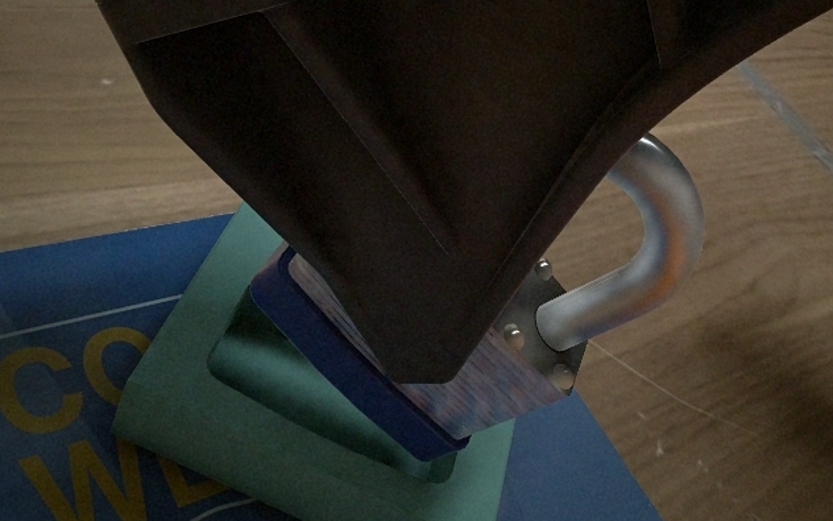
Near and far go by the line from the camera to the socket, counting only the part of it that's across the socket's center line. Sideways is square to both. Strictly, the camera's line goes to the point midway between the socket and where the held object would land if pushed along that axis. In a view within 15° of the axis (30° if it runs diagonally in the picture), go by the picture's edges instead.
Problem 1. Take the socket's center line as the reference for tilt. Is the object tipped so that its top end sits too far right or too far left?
right
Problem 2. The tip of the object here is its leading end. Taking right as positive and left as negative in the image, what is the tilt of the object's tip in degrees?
-18.3°
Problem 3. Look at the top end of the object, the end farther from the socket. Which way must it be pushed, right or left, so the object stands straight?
Left
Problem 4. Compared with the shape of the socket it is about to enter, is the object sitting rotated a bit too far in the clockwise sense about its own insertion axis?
Yes
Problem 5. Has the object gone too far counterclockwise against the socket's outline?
No
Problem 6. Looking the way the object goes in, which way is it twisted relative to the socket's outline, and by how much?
Clockwise, 7.9°
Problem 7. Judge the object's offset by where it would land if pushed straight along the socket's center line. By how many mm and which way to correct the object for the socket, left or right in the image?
2 mm right
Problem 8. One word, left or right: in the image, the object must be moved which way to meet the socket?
right
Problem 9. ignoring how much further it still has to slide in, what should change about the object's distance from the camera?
make it closer
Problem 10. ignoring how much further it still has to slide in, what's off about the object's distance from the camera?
it's too far
